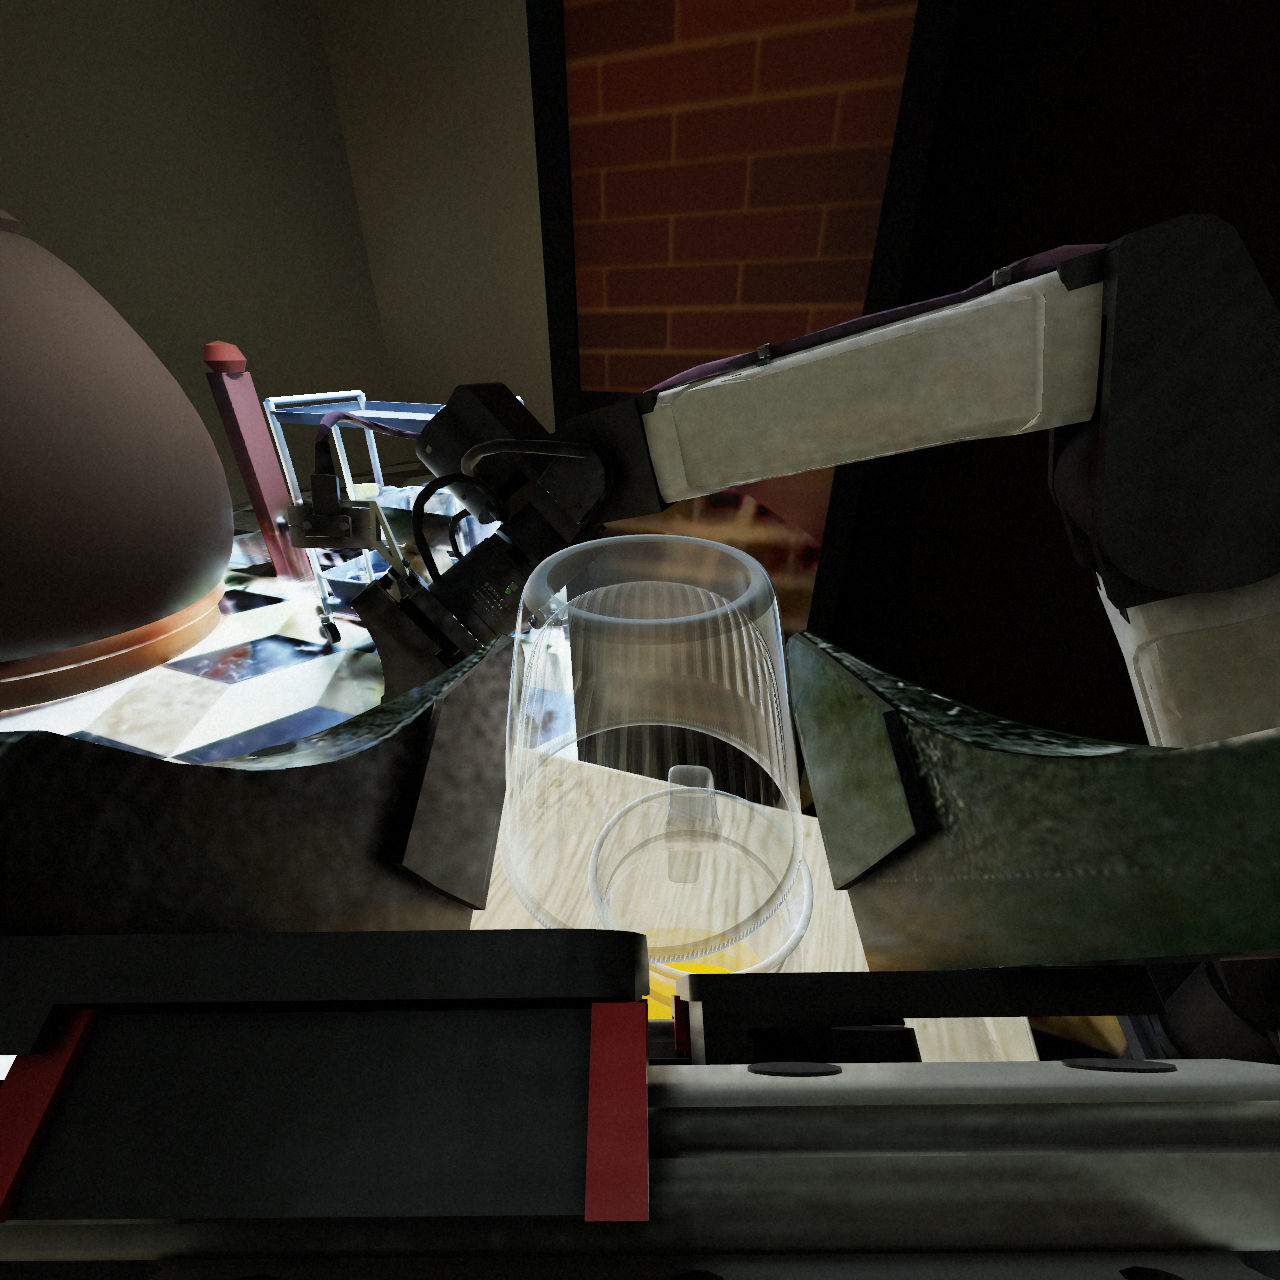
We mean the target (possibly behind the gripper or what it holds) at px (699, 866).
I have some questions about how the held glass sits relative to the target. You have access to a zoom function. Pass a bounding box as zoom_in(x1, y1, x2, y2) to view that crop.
zoom_in(370, 440, 1040, 1110)
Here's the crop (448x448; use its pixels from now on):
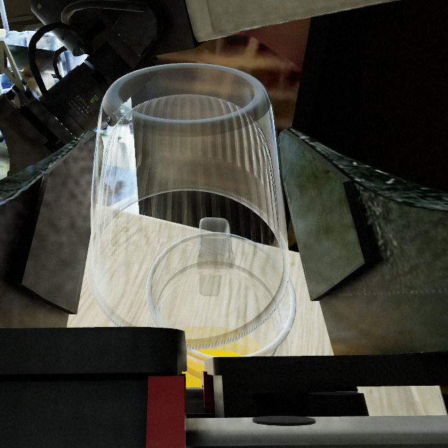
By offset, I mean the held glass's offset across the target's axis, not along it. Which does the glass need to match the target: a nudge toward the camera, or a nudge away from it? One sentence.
It needs a nudge away from the camera.
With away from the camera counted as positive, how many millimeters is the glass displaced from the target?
-8.7 mm
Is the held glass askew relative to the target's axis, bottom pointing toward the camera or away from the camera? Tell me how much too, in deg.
away, 1 degree
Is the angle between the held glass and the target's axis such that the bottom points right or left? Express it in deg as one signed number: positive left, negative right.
-1
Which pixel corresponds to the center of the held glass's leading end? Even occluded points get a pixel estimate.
[187, 250]
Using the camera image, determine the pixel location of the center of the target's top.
[220, 284]
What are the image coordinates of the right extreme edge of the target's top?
[296, 292]
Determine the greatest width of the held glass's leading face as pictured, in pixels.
203 px
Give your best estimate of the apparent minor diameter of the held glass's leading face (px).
163 px
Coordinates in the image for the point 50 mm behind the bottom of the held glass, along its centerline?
[186, 157]
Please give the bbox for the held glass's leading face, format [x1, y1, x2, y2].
[87, 188, 289, 351]
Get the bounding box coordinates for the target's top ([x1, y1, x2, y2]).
[145, 231, 295, 363]
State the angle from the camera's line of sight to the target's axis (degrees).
38 degrees
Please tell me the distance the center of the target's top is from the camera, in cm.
19.7 cm
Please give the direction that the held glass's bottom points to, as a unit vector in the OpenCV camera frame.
[0.02, 0.87, 0.50]
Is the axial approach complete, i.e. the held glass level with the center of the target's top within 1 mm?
no
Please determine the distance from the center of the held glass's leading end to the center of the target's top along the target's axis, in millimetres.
32.4 mm
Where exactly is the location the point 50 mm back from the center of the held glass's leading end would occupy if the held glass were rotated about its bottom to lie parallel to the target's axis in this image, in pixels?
[189, 156]
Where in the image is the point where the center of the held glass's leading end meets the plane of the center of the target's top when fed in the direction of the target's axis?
[186, 296]
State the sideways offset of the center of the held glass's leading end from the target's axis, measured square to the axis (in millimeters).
18.6 mm
